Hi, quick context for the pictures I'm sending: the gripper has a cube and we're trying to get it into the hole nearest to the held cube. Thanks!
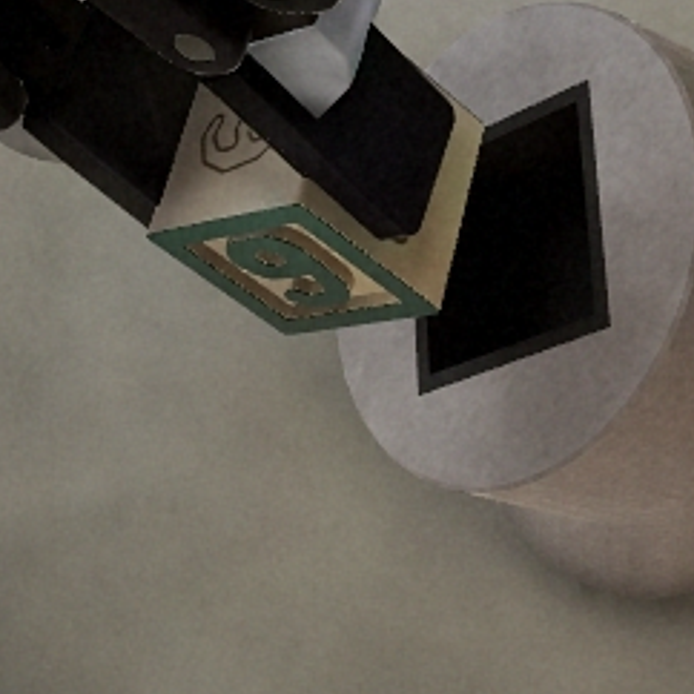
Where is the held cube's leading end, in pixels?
[386, 232]
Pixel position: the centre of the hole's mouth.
[502, 239]
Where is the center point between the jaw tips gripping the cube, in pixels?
[327, 196]
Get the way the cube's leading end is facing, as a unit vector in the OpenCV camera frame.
[0.64, 0.52, 0.57]
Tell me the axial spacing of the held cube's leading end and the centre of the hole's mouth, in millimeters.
22 mm
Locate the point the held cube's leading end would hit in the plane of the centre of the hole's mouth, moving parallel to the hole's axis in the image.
[491, 267]
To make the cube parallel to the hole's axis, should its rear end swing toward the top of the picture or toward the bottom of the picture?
Down
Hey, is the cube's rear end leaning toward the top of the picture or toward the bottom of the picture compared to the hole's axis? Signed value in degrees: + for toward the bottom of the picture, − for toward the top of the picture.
-15
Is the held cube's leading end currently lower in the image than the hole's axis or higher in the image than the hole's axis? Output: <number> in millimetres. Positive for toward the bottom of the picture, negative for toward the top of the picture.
5
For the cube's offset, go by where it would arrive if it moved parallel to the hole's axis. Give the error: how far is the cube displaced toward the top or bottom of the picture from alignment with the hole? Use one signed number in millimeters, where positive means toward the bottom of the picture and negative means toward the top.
+5 mm
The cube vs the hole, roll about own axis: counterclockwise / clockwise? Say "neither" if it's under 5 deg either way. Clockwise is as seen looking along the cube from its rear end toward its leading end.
Clockwise
